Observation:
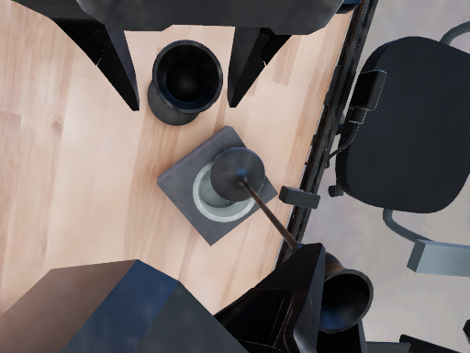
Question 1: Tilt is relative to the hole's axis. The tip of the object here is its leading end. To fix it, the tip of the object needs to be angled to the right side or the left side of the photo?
It needs to be angled to the left side.
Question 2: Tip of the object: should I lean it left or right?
Left.
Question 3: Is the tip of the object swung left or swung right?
It's swung right.
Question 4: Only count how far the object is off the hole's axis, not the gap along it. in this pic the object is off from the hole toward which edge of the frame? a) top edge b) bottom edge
a
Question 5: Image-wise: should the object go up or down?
Down
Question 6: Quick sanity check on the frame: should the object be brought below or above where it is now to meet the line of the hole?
Below
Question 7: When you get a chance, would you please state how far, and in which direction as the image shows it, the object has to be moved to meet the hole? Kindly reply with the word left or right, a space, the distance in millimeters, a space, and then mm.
left 13.2 mm
